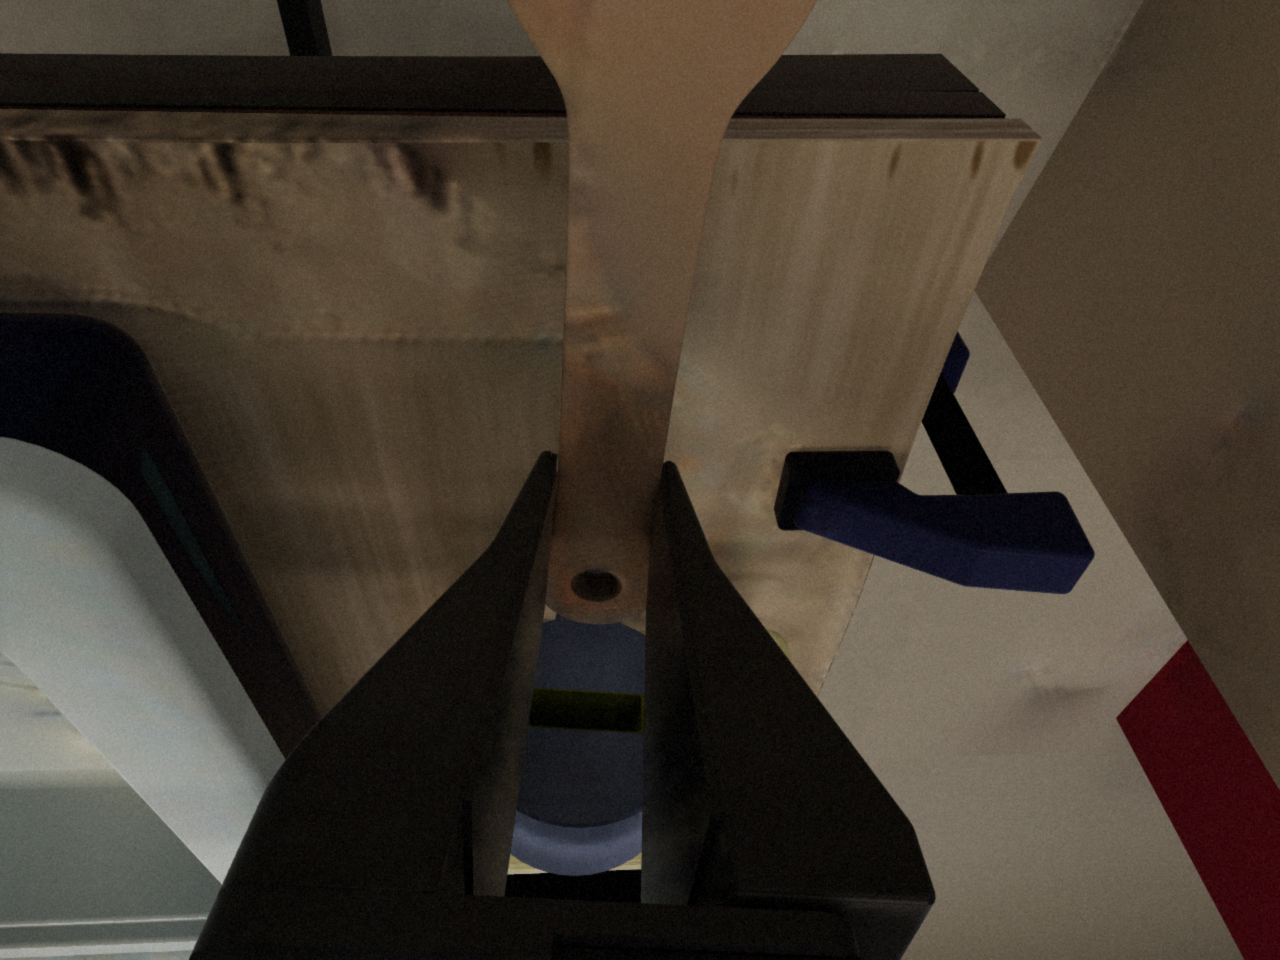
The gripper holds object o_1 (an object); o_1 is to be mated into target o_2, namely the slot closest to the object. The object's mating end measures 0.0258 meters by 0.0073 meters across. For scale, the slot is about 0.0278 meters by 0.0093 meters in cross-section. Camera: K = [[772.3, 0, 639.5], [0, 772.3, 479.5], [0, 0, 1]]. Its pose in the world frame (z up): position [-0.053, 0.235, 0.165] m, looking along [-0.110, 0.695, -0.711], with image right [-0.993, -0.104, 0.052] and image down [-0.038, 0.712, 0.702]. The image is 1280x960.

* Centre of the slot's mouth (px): (582, 709)
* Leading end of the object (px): (593, 611)
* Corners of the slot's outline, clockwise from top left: (524, 688), (641, 695), (640, 731), (519, 724)
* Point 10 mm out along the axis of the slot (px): (583, 687)
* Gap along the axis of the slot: 30.4 mm
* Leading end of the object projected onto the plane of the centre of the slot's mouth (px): (587, 686)
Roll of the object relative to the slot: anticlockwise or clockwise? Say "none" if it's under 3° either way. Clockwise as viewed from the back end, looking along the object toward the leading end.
none
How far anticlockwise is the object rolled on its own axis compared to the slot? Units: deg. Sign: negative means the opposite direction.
0.5
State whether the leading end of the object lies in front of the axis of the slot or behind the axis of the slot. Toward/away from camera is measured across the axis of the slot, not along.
Behind
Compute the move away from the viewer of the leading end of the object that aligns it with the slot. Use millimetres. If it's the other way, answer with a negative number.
-6.2
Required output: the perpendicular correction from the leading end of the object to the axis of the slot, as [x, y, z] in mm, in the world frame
[1.2, 0.0, 6.1]
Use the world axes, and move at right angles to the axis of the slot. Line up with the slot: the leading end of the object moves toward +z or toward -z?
+z
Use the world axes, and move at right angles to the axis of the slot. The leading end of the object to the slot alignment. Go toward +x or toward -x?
+x
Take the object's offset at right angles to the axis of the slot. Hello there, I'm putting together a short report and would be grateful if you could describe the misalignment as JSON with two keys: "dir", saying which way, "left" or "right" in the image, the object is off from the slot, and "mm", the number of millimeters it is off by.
{"dir": "right", "mm": 0.7}
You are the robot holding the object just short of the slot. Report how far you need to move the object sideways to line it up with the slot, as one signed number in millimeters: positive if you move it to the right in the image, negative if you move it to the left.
-0.7 mm
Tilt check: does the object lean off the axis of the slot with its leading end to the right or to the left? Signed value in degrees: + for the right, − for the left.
-0.9
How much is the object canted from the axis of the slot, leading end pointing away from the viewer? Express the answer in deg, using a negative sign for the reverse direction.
-0.8
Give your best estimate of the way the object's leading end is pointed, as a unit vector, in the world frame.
[0.01, 1.00, 0.01]
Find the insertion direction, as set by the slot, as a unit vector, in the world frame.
[-0.01, 1.00, 0.00]
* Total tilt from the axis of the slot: 1.1°
